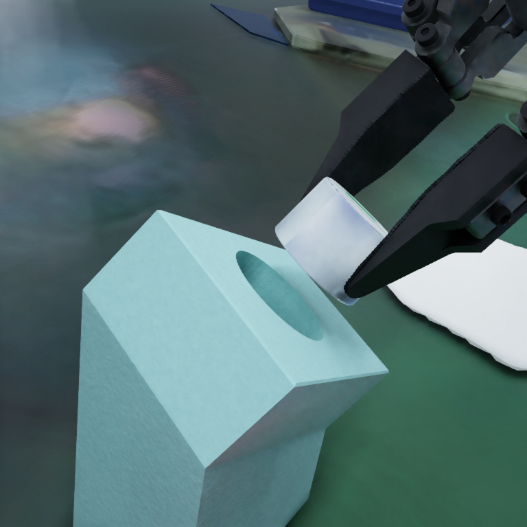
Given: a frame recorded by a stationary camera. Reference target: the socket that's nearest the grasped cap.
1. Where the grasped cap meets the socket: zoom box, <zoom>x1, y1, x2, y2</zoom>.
<zoom>220, 180, 420, 380</zoom>
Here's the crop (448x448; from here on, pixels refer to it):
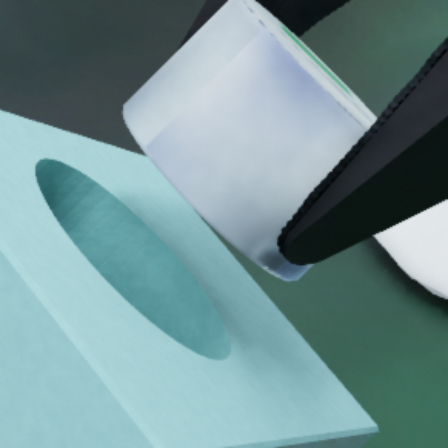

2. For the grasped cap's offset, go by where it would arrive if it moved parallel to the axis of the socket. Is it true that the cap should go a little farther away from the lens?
No

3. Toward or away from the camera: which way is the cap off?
Away from the camera

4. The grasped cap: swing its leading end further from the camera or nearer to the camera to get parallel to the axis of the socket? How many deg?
1° further

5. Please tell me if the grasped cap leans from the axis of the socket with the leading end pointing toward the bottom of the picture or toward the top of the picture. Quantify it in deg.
0°
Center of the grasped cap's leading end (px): [209, 193]
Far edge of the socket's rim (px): [157, 235]
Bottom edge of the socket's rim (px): [229, 355]
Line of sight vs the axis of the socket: 76°
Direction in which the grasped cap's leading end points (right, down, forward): [-0.69, 0.69, 0.22]
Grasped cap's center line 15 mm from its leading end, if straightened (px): [291, 114]
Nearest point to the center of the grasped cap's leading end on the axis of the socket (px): [195, 198]
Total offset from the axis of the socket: 8.8 mm
